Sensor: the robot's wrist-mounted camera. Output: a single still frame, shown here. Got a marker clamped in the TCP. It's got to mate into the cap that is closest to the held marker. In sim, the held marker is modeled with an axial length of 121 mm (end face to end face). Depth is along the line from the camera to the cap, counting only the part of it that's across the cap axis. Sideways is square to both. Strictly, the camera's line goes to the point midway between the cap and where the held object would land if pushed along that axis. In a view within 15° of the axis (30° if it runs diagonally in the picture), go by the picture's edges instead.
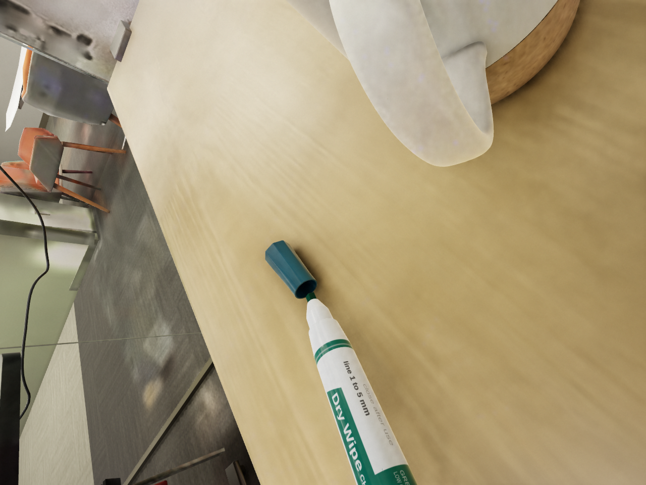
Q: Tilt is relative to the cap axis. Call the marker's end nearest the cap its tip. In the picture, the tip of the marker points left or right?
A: right
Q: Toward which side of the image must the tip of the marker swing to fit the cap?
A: Left
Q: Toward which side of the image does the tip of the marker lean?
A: Right
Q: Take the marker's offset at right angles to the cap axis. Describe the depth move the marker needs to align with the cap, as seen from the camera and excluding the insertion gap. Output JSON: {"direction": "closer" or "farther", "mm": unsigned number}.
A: {"direction": "farther", "mm": 2}
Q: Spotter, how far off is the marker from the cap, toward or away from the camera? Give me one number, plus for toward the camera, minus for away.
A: +2 mm
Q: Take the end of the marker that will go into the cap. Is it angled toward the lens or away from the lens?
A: Away from the lens
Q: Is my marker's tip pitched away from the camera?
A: Yes.
